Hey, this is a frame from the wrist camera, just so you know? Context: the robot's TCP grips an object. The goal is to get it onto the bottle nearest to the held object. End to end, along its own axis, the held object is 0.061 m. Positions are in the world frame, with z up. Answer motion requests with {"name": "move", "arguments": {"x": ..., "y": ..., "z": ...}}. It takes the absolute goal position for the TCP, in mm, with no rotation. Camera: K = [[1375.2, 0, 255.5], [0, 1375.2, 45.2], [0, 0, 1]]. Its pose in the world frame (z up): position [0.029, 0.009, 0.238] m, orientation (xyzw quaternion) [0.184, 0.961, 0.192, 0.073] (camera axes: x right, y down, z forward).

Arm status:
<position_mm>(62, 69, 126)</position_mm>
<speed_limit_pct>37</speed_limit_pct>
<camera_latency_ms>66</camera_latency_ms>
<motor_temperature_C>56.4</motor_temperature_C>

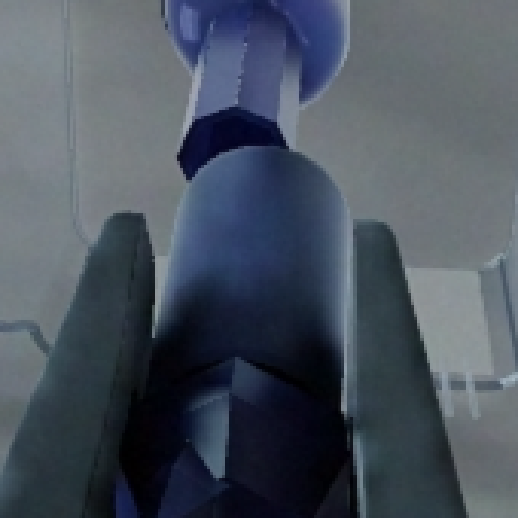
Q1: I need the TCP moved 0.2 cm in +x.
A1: {"name": "move", "arguments": {"x": 64, "y": 69, "z": 126}}
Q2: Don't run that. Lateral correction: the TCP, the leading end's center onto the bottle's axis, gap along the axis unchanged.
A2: {"name": "move", "arguments": {"x": 69, "y": 71, "z": 126}}
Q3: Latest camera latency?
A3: 66 ms
